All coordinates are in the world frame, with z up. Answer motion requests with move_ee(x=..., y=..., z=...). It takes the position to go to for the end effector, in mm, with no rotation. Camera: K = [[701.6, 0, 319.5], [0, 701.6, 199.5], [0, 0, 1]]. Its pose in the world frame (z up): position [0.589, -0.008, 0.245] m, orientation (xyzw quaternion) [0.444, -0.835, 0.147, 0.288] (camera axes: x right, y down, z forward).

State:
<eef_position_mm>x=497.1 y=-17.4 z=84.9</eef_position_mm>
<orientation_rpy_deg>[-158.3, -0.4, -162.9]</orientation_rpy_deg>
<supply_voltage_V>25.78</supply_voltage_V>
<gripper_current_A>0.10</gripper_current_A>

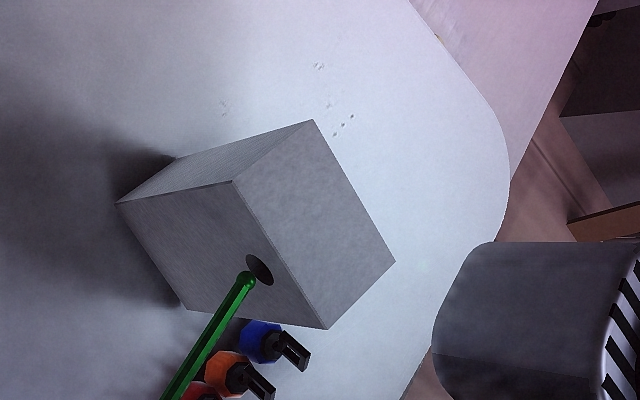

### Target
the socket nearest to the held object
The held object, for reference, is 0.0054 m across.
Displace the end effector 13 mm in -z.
move_ee(x=497.1, y=-17.4, z=71.9)
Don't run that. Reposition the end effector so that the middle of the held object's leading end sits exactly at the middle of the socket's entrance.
move_ee(x=492.2, y=-23.6, z=76.6)
